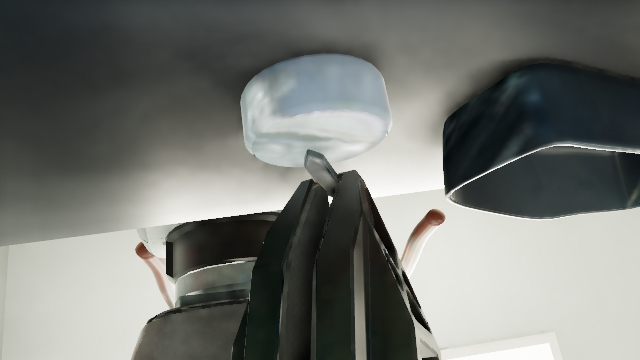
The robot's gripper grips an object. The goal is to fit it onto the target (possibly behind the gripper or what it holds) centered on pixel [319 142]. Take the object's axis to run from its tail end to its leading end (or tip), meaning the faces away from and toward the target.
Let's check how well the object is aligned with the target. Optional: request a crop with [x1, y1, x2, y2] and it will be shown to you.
[190, 10, 450, 270]
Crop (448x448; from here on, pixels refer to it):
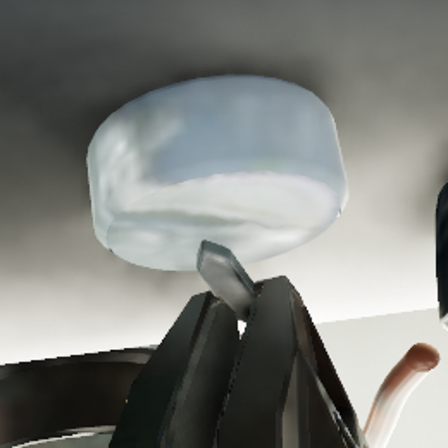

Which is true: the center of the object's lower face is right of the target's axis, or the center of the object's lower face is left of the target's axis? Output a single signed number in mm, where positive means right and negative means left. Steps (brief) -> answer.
Leading end at (228, 278), target at (223, 227)
Gap along the axis ≈ 7.8 mm
Pushed straight on, it lands at (220, 226)
Its miss has a component of 2.9 px left
Scale that way ≈ 7.0 px/mm
Offset = 2.9 / 7.0 = 0.4 mm
Answer: -0.4

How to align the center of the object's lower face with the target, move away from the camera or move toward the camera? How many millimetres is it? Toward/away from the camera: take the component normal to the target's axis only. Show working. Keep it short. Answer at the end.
Leading end at (228, 278), target at (223, 227)
Gap along the axis ≈ 7.8 mm
Pushed straight on, it lands at (220, 226)
Its miss has a component of 1.0 px toward the camera
Scale that way ≈ 2.75 px/mm
Offset = 1.0 / 2.75 = 0.4 mm
Answer: 0.4 mm away

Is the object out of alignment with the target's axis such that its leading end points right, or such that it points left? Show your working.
Leading end at (228, 278)
10 mm back along its center line: (228, 340)
If it were straight, that would be at (239, 346)
The difference has a component of 9.8 px left
At about 7.45 px/mm, that's 9.8 / 7.45 = 1.3 mm
Its tail end leans asin(1.3 / 10) = 7° that way, so its leading end points right
Answer: Right

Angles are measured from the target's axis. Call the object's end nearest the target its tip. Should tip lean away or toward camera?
toward

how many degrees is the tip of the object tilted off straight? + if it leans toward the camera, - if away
-15°
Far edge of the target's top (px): (230, 269)
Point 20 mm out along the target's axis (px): (245, 362)
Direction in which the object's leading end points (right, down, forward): [0.01, -0.84, 0.55]
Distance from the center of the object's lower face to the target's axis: 0.6 mm
